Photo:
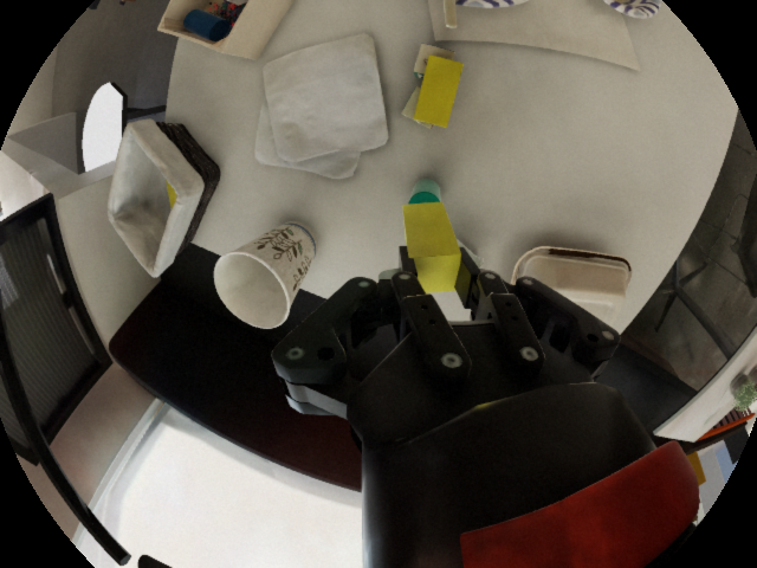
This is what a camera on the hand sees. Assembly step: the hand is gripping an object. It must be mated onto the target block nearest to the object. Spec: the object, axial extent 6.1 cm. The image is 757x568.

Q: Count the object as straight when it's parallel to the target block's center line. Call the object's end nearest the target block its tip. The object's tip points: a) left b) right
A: a
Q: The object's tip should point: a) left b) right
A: b
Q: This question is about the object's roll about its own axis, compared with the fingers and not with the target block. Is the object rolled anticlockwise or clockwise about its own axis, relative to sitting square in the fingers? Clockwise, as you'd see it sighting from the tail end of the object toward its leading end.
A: Anticlockwise
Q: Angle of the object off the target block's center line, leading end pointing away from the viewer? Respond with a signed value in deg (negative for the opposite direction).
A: -11.3
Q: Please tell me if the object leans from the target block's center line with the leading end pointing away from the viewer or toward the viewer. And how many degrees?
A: 11.3° toward
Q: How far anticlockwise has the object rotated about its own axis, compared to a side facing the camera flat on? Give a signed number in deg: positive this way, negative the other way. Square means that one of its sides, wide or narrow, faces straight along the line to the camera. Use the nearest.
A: -9.1
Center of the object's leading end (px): (423, 220)
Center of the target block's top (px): (424, 207)
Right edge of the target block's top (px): (441, 210)
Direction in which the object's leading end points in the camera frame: [0.01, -0.70, 0.71]
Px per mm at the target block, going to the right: 1.2
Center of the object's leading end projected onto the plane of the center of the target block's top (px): (424, 208)
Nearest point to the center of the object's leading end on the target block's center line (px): (423, 219)
